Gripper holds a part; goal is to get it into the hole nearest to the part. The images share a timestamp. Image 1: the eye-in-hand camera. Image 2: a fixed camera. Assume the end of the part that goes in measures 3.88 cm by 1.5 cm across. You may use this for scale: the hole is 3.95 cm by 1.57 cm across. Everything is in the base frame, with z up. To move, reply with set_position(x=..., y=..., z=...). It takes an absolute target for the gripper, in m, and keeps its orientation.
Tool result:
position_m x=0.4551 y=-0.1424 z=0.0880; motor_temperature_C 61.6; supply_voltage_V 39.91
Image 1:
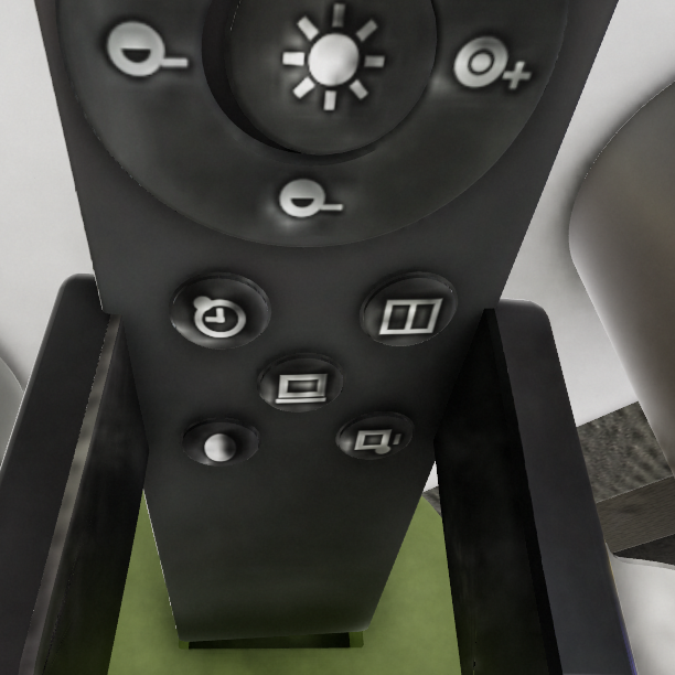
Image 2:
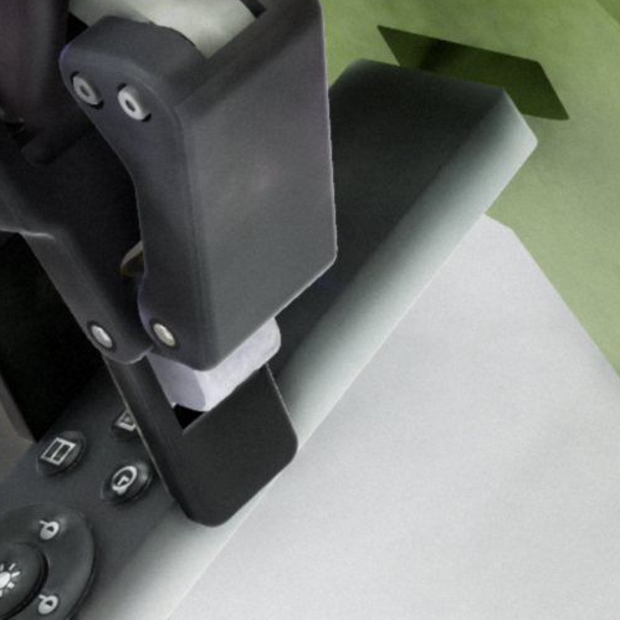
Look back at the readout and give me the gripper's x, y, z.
x=0.4551 y=-0.1424 z=0.0880
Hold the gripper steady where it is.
set_position(x=0.4551, y=-0.1424, z=0.0880)
